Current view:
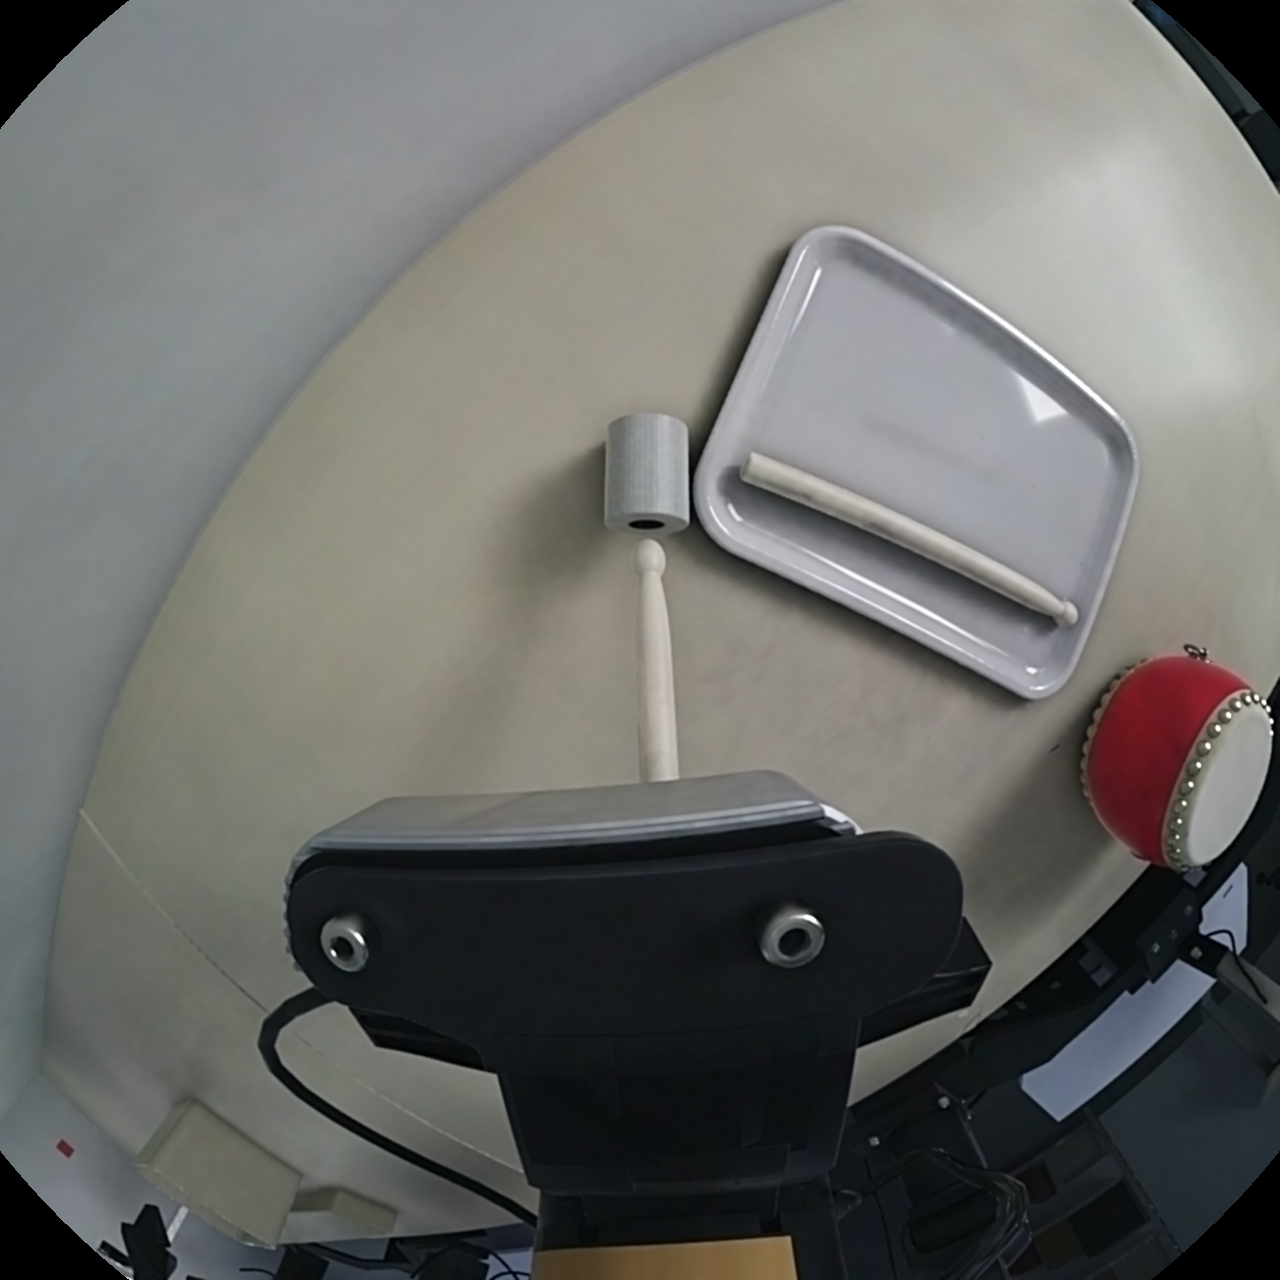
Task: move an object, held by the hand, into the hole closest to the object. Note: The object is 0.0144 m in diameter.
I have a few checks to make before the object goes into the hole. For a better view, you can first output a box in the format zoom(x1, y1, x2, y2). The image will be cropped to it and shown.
zoom(560, 490, 740, 670)
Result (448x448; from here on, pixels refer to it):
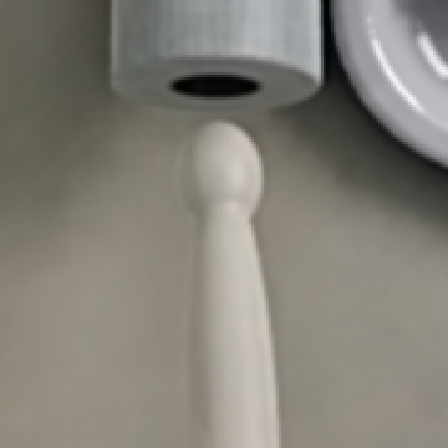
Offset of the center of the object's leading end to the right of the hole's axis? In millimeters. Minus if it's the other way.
0
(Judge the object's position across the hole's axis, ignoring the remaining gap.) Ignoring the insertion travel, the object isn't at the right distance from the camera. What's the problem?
It's too close to the camera.
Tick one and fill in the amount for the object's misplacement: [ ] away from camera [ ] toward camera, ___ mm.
Toward camera, 3 mm
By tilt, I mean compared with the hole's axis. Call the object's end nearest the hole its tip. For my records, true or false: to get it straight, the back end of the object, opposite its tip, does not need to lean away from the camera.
False
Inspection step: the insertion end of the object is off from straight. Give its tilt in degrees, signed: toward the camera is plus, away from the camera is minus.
-16°
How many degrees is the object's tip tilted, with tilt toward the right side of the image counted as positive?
-3°
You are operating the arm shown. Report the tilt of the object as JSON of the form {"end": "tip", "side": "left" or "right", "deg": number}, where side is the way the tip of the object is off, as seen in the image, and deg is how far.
{"end": "tip", "side": "left", "deg": 3}
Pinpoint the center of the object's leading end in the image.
(215, 126)
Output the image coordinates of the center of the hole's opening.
(215, 86)
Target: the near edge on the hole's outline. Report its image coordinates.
(215, 74)
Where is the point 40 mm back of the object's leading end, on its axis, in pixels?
(227, 346)
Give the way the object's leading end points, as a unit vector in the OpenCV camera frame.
[-0.04, -0.94, 0.34]
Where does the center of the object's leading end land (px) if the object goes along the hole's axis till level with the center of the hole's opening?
(215, 82)
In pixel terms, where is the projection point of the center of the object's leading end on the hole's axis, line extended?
(215, 130)
